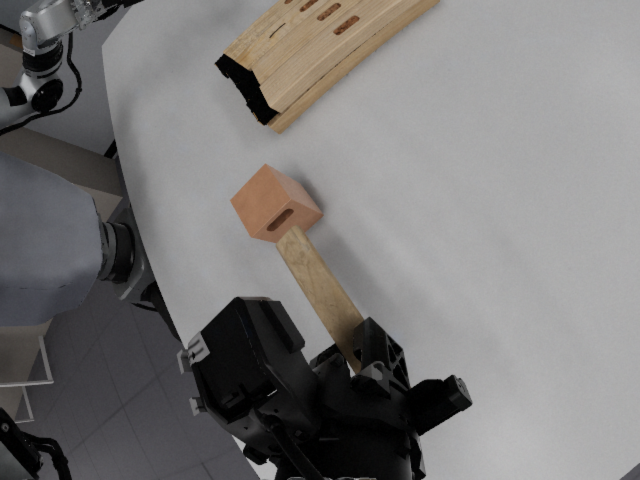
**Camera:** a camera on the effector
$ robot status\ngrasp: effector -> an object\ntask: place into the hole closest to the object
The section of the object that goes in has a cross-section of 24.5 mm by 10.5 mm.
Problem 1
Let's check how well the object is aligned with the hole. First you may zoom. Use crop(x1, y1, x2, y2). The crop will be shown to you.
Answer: crop(170, 150, 360, 340)
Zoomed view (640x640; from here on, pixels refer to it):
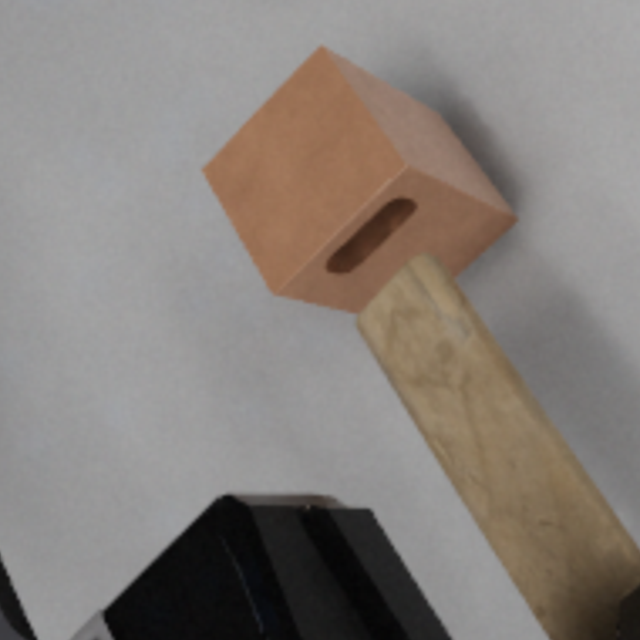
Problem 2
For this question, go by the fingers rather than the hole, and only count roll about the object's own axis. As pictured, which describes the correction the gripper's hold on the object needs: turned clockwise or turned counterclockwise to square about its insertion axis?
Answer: It needs to be turned clockwise.
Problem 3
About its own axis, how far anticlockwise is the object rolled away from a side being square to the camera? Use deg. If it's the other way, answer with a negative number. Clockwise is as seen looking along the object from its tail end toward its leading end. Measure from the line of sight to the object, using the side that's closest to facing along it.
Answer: +27
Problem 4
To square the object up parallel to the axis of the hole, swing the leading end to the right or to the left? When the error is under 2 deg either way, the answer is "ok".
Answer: ok
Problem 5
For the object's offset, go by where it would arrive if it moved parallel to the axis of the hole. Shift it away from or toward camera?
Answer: Away
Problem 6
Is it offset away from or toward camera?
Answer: Toward
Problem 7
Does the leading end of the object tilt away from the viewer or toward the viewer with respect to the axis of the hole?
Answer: Away
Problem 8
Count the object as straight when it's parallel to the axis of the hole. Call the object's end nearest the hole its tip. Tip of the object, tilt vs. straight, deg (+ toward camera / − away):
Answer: -5°
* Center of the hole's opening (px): (370, 236)
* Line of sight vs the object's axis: 59 deg
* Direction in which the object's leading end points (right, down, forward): [-0.51, -0.73, 0.45]
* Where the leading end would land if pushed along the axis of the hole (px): (357, 231)
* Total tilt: 5 deg
